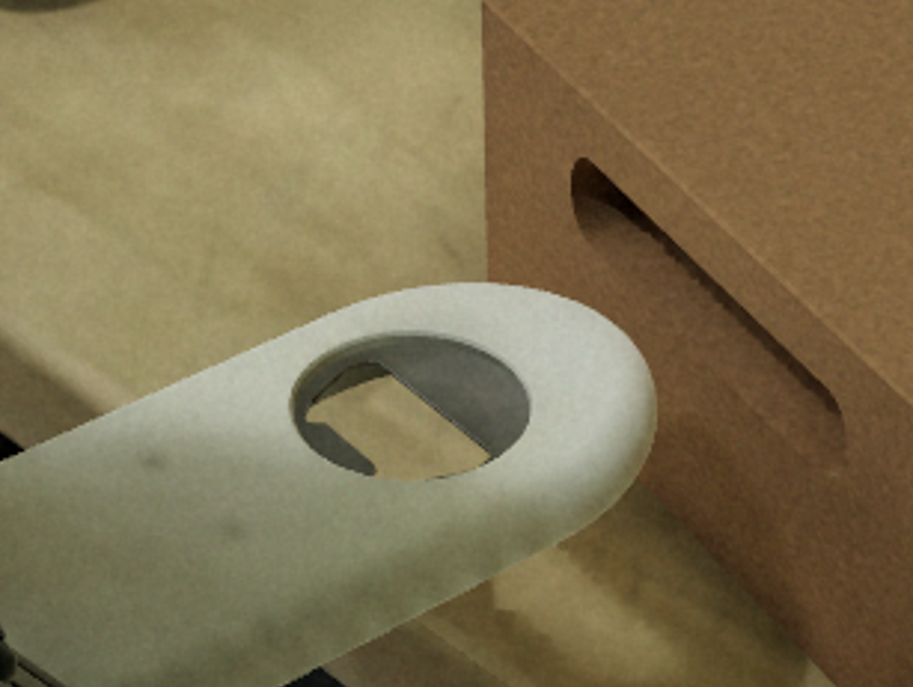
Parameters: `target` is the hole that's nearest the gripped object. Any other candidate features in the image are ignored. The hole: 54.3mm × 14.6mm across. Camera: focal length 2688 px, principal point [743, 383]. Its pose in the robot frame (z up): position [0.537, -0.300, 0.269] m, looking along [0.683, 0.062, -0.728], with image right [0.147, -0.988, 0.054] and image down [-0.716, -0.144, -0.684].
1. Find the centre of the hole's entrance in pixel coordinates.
[702, 314]
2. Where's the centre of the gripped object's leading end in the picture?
[616, 337]
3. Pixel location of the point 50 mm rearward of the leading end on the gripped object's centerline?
[241, 524]
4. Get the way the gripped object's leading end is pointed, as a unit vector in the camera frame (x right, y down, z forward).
[0.79, -0.41, 0.45]
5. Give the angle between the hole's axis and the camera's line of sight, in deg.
63°
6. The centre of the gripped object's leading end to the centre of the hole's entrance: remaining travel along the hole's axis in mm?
12.0 mm
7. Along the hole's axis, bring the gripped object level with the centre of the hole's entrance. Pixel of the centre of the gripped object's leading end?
[699, 296]
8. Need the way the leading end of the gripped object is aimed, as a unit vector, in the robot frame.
[0.72, -0.69, 0.00]
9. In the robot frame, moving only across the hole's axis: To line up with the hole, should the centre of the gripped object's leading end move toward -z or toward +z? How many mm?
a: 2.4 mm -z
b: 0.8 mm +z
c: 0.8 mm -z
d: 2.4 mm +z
a
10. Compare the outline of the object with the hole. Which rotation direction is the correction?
Clockwise
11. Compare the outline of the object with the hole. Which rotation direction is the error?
Counterclockwise
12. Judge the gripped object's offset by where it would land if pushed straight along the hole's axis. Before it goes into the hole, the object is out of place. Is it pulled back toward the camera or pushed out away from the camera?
Pulled back
